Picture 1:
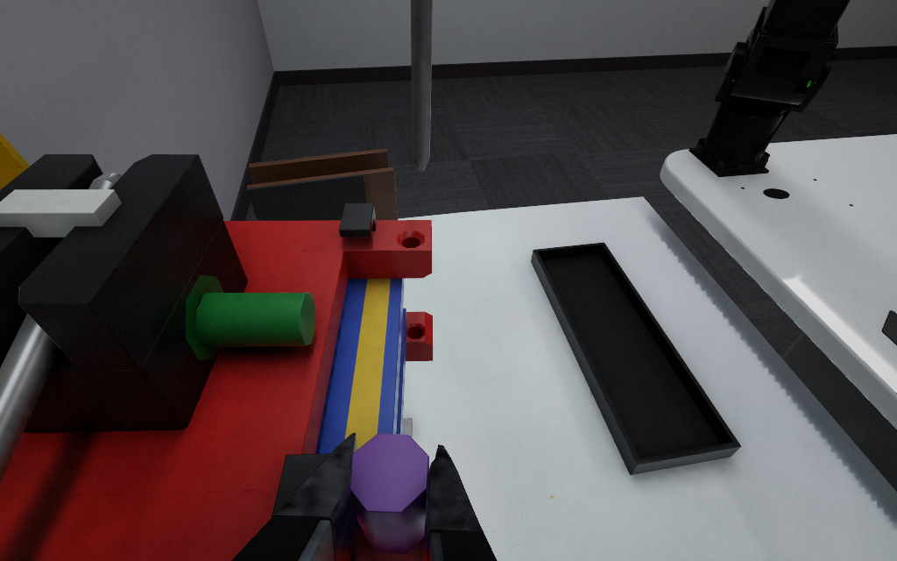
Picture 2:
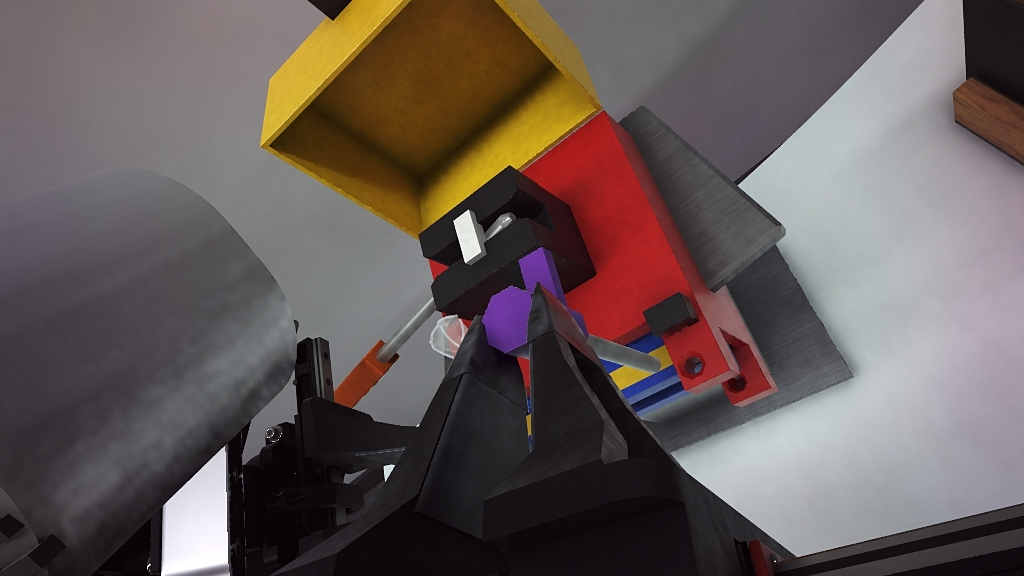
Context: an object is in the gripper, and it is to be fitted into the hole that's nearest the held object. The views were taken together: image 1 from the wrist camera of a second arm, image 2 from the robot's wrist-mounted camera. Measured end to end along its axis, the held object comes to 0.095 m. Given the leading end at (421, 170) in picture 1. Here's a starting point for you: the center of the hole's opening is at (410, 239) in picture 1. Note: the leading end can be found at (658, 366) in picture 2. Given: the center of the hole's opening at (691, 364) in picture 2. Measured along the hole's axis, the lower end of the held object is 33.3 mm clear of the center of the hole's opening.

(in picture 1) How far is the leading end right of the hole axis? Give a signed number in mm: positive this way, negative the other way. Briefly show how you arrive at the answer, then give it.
Leading end at (421, 170), hole at (410, 239)
Gap along the axis ≈ 33.3 mm
Pushed straight in, it lands at (423, 242)
Its miss has a component of 12.2 px right
Scale that way ≈ 2.43 px/mm
Offset = 12.2 / 2.43 = 5.0 mm
Answer: +5.0
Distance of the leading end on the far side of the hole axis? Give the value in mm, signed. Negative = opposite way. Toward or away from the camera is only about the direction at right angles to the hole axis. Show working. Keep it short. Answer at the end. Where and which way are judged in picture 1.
Picture 1: leading end at (421, 170), hole at (410, 239)
Picture 2: leading end at (658, 366), hole at (691, 364)
Let g be the gap along the axis, d the offset away from picture 1's camera, and s the offset to the right in picture 1
s ≈ 5.0 mm
In picture 1 it looks 24.5 mm out along the axis: 0.78 g + 0.62 d - 0.01 s = 24.5
In picture 2 it looks 10.6 mm out along the axis: 0.38 g - 0.61 d - 0.7 s = 10.6
Solving: g = 33.3 mm, d = -2.3 mm
Answer: -2.3
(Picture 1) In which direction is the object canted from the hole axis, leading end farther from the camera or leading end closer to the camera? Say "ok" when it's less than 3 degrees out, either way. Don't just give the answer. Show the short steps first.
If it were straight, the object would be seen about 60° from end-on
It's seen about 61° from end-on
Its back end leans 61 - 60 = 1° farther from the camera, so its leading end points closer to the camera
Answer: ok
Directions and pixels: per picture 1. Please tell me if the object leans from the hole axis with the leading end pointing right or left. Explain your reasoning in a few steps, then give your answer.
Leading end at (421, 170)
50 mm back along its center line: (421, 12)
If it were straight, that would be at (416, 12)
The difference has a component of 4.8 px right
At about 3.53 px/mm, that's 4.8 / 3.53 = 1.4 mm
Its back end leans asin(1.4 / 50) = 2° that way, so its leading end points left
Answer: Left
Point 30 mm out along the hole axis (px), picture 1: (407, 175)
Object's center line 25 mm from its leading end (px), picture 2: (629, 357)
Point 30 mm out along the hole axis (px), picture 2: (661, 353)
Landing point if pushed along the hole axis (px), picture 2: (691, 378)
